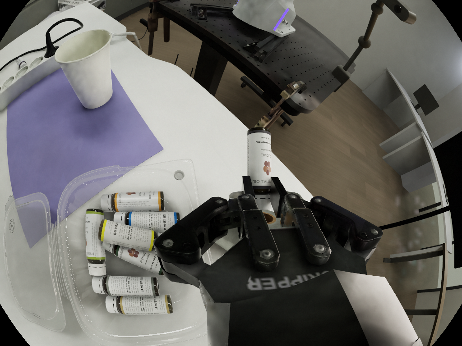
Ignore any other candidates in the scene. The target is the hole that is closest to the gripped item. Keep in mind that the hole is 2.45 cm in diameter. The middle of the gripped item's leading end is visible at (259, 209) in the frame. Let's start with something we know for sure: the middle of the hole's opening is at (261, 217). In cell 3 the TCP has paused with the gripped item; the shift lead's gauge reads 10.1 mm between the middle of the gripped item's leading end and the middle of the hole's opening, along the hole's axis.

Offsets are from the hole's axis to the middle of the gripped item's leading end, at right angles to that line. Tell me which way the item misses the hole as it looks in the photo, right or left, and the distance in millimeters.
Left, 3.0 millimeters
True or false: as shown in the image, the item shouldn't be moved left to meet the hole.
True
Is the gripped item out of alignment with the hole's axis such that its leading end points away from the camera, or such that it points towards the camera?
towards
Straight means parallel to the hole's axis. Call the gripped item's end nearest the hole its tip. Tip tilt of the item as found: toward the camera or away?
As found, the tip is tilted 17.8° toward the camera.
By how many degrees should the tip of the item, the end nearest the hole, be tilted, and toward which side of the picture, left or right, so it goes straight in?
8.0° to the left
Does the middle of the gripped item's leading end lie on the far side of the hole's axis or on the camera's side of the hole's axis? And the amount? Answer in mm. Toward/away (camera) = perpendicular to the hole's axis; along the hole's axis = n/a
Unclear from this view: probably between 7.0 mm to the camera's side and 4.0 mm to the far side. I'd look again from closer, or from another side.
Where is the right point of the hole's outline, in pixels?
(273, 219)
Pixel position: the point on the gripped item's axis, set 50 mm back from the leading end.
(259, 157)
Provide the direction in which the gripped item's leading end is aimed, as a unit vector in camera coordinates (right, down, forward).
[-0.01, 0.99, -0.14]
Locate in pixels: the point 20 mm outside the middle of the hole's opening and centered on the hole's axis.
(264, 198)
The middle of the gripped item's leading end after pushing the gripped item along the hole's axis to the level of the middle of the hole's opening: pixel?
(257, 218)
